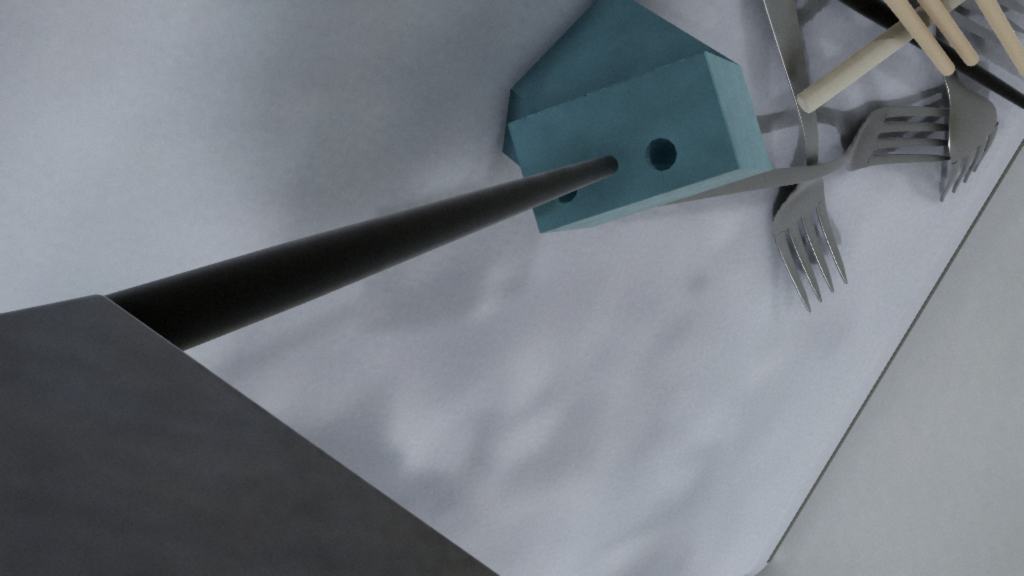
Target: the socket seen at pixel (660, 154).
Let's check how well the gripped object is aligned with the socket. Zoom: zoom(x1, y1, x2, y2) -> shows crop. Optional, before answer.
zoom(530, 70, 700, 240)
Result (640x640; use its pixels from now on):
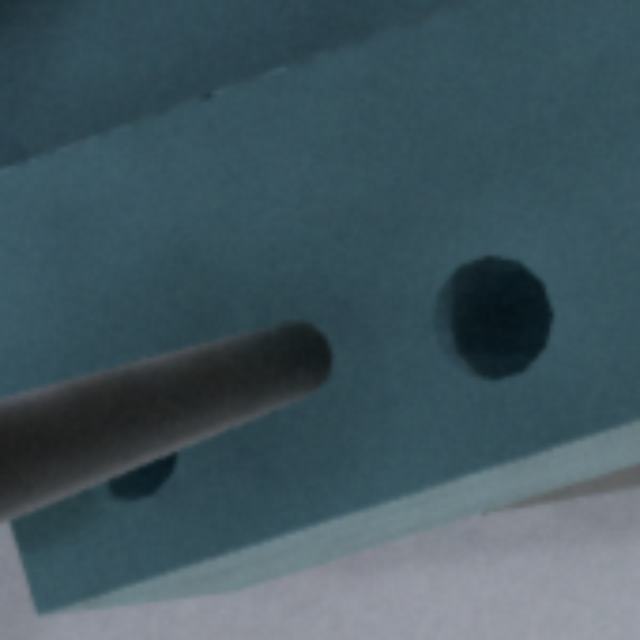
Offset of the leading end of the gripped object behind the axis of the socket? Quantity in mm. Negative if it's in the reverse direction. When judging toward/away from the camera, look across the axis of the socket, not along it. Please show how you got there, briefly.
Leading end at (298, 357), socket at (492, 318)
Gap along the axis ≈ 10.9 mm
Pushed straight in, it lands at (352, 359)
Its miss has a component of 137.0 px away from the viewer
Scale that way ≈ 16.2 px/mm
Offset = 137.0 / 16.2 = 8.5 mm
Final answer: 8.5
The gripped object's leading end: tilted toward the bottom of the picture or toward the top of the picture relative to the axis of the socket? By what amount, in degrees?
up, 5 deg
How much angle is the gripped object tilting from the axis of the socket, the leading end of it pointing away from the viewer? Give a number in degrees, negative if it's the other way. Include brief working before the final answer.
If it were straight, the gripped object would be seen about 17° from end-on
It's seen about 15° from end-on
Its back end leans 17 - 15 = 2° toward the viewer, so its leading end points away from the viewer
Final answer: 2
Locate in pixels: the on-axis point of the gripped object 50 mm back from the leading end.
(36, 448)
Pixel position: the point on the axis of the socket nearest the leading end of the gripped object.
(442, 315)
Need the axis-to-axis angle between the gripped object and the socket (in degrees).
6 deg
